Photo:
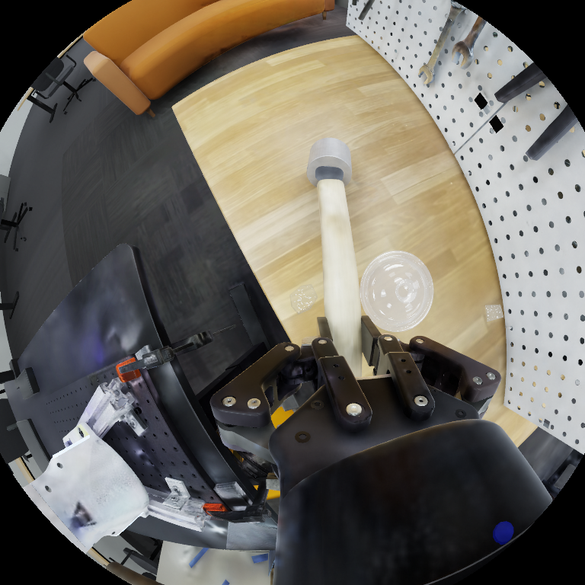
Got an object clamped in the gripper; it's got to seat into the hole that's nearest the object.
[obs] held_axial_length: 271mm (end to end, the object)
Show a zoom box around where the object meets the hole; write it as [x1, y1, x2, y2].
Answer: [270, 110, 410, 250]
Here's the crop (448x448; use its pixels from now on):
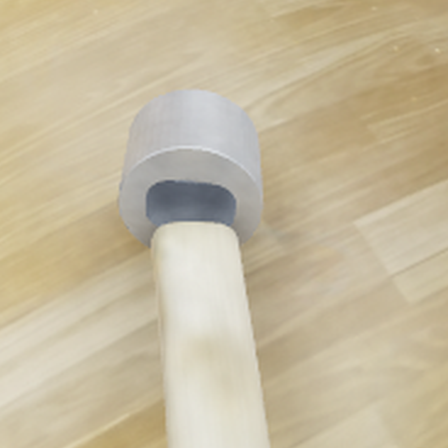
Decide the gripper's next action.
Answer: Swing the object's rear end 7° left and 5° closer to the camera, pivoting on its leading end. Move the object 1.5 mm left and 11.9 mm closer to the camera. Then push it straight in.
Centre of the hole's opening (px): (190, 207)
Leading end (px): (193, 241)
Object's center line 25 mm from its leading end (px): (201, 298)
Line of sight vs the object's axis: 44°
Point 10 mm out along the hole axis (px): (189, 226)
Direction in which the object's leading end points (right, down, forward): [0.00, -0.94, 0.33]
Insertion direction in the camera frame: [0.14, -0.91, 0.40]
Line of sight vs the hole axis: 36°
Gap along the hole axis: 2.4 mm
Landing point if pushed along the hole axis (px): (193, 236)
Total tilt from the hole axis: 9°
